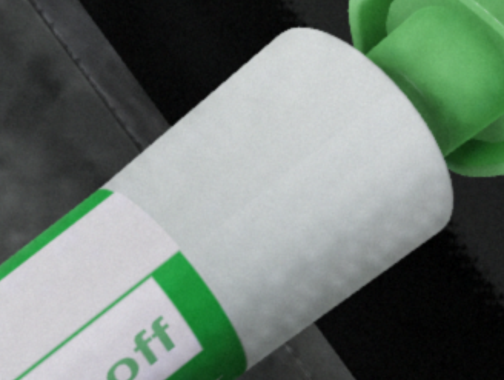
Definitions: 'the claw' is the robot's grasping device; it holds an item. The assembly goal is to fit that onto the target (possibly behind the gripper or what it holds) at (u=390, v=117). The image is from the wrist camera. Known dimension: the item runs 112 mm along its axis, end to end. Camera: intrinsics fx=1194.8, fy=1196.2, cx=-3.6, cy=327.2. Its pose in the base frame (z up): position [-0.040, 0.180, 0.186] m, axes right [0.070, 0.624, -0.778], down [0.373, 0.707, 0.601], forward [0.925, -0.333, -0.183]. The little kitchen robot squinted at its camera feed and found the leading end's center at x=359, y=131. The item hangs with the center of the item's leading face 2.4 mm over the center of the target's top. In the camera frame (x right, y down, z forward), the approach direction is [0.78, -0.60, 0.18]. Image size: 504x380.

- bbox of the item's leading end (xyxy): [274, 25, 455, 232]
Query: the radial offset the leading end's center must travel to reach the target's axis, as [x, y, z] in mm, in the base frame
[-0.4, 0.7, 0.0]
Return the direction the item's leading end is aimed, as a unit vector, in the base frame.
[-0.09, 0.03, -1.00]
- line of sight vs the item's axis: 66 deg
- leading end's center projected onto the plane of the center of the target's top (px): x=382, y=113
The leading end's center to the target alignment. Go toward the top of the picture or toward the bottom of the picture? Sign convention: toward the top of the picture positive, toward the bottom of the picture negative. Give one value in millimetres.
-1
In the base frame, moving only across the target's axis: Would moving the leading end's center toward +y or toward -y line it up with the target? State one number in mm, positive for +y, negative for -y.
+1
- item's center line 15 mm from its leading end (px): x=207, y=252
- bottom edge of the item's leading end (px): x=440, y=229
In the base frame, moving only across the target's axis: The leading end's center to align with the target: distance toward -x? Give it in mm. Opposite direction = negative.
0
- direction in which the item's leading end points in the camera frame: [0.79, -0.61, 0.09]
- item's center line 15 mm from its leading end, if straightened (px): x=211, y=248
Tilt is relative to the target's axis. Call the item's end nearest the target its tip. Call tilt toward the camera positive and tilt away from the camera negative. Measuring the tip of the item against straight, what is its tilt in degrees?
+5°
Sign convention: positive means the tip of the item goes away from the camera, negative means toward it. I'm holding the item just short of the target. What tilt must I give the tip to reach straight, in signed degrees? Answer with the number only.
5
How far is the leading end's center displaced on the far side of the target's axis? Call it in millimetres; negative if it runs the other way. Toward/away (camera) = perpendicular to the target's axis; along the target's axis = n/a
+1
